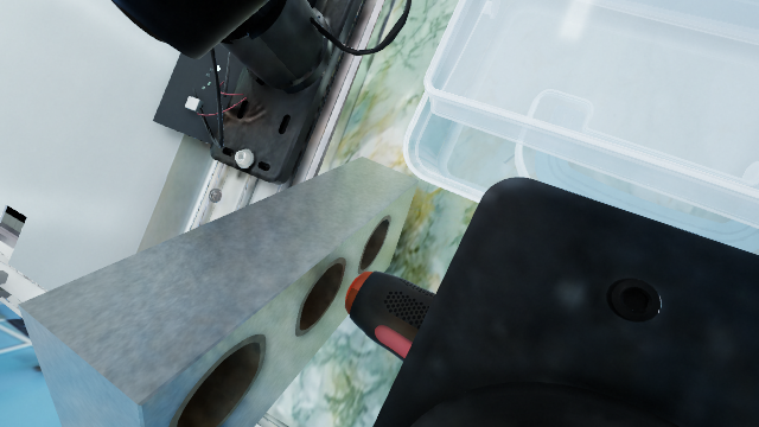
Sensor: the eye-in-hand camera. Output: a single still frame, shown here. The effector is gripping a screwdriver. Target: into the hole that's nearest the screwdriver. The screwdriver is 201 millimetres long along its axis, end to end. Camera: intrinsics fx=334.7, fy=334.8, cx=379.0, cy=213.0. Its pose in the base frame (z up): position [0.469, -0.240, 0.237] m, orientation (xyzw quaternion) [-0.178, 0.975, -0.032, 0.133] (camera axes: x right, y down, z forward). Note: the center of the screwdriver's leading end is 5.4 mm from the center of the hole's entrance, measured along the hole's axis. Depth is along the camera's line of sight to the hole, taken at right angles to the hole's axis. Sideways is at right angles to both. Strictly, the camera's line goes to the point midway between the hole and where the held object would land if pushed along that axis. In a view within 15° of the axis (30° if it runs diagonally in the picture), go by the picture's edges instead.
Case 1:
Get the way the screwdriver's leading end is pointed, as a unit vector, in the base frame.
[1.00, -0.09, -0.01]

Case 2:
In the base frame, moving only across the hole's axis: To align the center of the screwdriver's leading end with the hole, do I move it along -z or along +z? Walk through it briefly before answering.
Move toward the bottom of the picture ≈ 8.9 mm, along [0.08, 0.96, 0.27]
Move to the far side ≈ -13.6 mm, along [0.02, 0.27, -0.96]
z: 8.9 × 0.27 + -13.6 × -0.96 = 15.5 mm
So: +z

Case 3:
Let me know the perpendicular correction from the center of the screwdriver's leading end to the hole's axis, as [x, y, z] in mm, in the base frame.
[0.4, 4.9, 15.5]

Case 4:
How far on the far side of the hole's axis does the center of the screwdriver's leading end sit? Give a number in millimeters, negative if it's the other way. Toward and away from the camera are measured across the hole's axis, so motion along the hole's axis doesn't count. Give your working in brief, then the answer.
Leading end at (351, 287), hole at (322, 295)
Gap along the axis ≈ 5.4 mm
Pushed straight in, it lands at (341, 281)
Its miss has a component of 9.3 px to the far side
Scale that way ≈ 0.68 px/mm
Offset = 9.3 / 0.68 = 13.7 mm
So: +13.7
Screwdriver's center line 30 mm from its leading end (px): (411, 321)
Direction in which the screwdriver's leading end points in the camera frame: [-0.86, -0.42, 0.28]
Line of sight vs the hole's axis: 72°
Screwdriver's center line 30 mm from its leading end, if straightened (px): (411, 320)
